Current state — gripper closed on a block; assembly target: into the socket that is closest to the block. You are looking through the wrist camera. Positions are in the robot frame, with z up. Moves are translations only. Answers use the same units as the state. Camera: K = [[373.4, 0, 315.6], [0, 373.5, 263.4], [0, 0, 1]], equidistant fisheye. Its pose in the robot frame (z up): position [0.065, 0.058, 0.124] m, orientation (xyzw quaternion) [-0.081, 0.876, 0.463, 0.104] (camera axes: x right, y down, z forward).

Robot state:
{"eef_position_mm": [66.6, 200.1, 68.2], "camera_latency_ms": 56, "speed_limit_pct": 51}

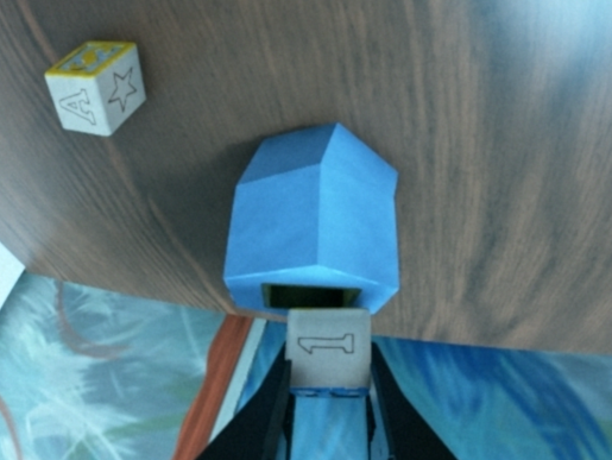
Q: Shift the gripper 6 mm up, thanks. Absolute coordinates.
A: [66.6, 200.1, 74.2]
